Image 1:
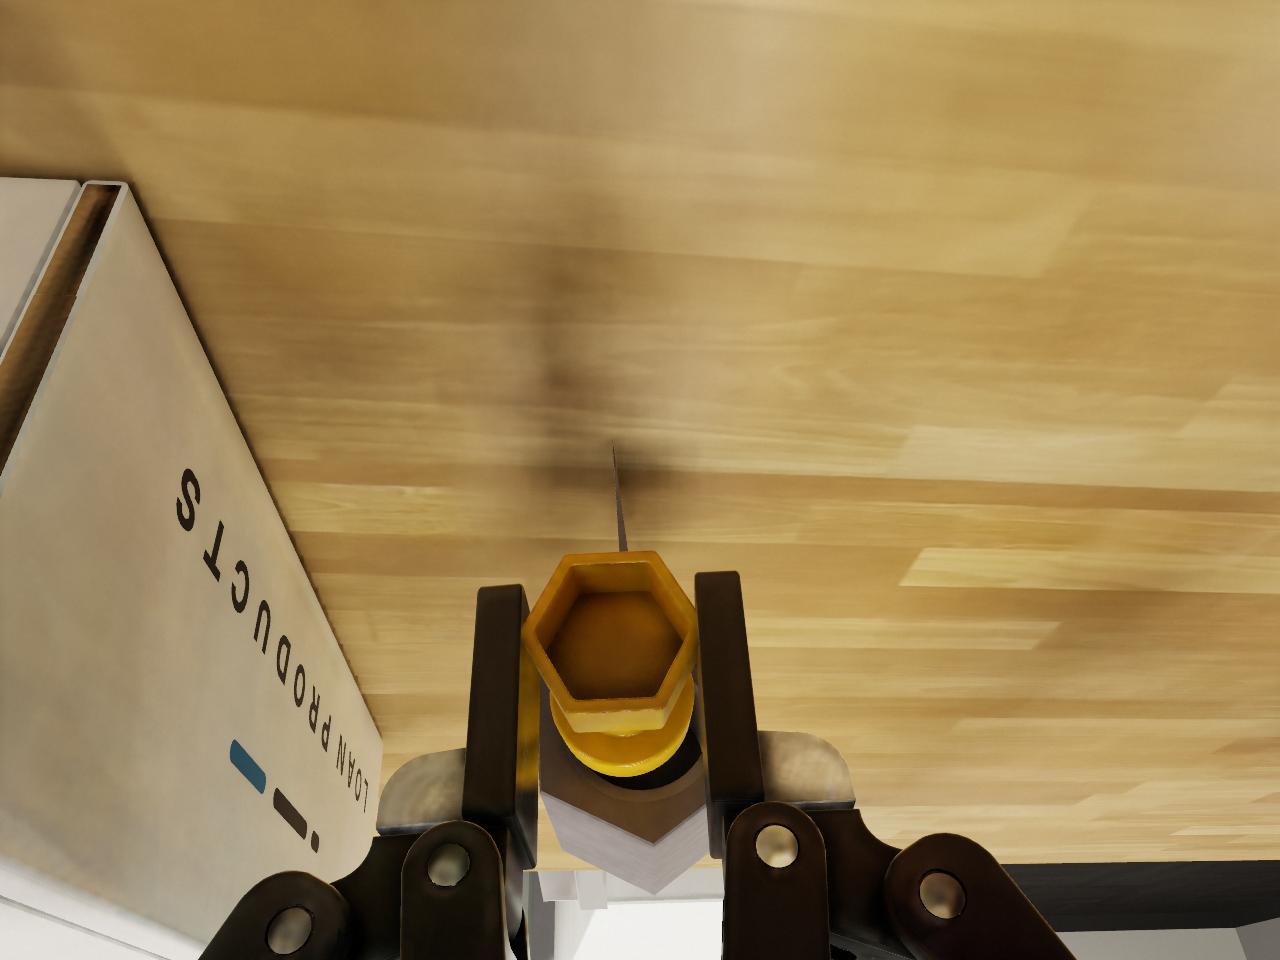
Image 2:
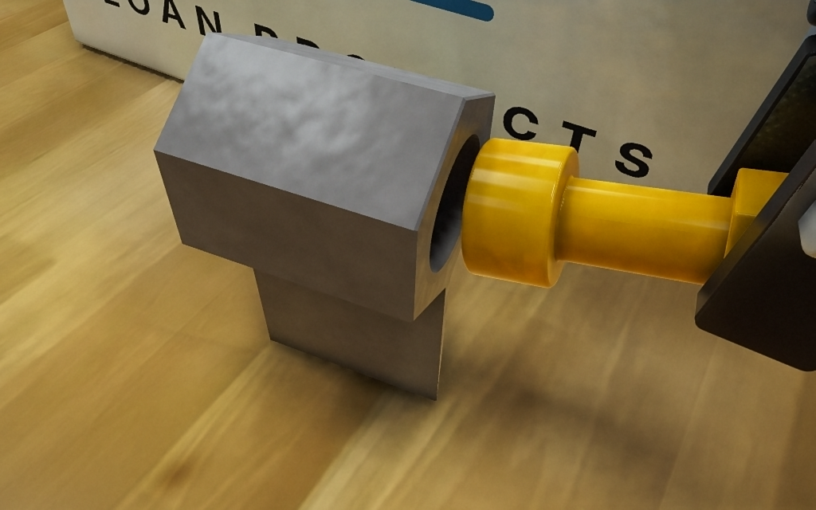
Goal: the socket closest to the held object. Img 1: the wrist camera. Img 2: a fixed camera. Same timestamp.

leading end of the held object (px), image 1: [624, 707]
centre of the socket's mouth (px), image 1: [640, 720]
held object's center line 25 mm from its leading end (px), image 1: [620, 683]
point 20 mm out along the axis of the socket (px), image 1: [639, 686]
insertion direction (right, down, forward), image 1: [0.02, 0.56, 0.83]
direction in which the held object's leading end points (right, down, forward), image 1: [0.01, 0.41, 0.91]
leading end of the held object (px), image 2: [482, 206]
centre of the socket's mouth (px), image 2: [455, 204]
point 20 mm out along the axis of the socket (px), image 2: [549, 232]
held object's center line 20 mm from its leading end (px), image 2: [577, 220]
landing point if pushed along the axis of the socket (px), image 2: [460, 200]
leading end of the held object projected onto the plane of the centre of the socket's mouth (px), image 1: [624, 715]

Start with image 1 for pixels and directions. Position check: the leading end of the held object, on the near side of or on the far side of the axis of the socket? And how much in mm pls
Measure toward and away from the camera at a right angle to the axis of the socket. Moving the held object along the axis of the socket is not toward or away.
1.5 mm to the far side

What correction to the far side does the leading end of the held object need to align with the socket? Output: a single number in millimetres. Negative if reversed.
-1.5

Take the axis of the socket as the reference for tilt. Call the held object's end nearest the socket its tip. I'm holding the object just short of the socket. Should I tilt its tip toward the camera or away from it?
Toward the camera.

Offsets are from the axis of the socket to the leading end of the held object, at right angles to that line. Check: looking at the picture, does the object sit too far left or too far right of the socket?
Too far left

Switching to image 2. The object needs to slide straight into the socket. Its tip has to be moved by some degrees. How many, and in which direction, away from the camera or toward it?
6 degrees, toward the camera.

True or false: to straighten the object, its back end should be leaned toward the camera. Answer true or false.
false
